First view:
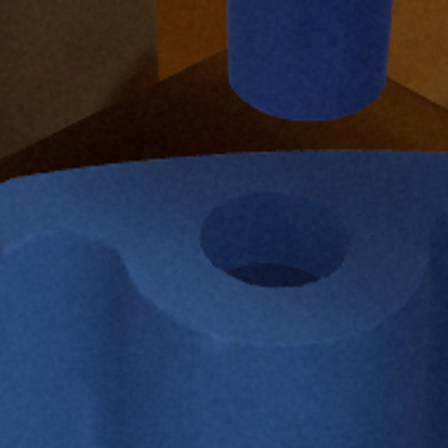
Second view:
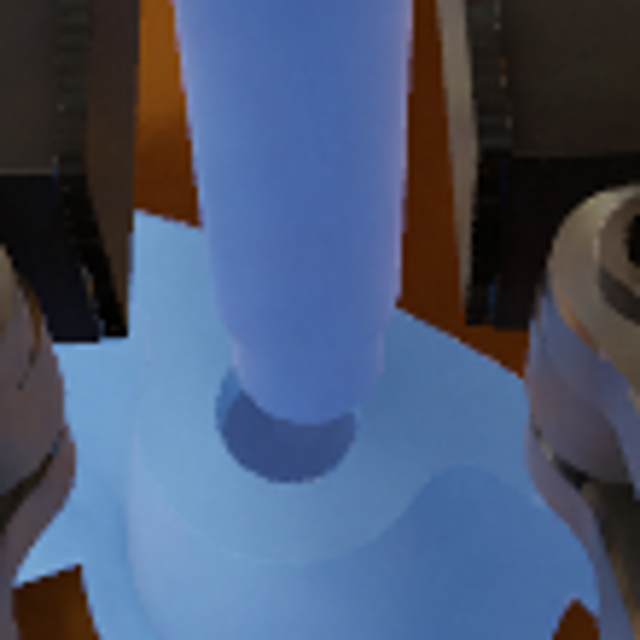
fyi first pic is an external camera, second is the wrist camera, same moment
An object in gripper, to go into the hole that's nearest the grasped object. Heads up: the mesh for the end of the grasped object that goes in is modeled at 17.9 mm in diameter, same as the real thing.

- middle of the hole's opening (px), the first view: (274, 237)
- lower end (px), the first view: (307, 84)
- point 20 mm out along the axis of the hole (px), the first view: (284, 99)
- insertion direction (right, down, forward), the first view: [-0.06, 0.68, 0.73]
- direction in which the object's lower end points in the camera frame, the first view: [-0.02, 0.71, 0.70]
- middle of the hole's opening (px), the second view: (288, 408)
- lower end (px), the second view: (308, 354)
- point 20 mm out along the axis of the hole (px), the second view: (285, 354)
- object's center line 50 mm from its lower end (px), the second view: (299, 145)
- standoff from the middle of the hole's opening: 21.3 mm
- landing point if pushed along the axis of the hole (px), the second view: (310, 412)
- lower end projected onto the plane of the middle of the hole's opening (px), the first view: (295, 232)
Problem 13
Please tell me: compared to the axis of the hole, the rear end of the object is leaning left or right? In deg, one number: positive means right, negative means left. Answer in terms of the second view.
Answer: 0
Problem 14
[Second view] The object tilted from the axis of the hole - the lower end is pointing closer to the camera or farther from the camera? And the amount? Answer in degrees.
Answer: closer, 4 deg
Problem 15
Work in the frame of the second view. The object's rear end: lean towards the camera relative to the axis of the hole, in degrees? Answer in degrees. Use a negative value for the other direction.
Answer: -4
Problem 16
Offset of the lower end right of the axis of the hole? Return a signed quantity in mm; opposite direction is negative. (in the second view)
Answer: 2.8
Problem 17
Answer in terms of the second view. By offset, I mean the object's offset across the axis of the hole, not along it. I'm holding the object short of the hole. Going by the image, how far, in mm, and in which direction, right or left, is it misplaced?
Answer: 2.8 mm, right
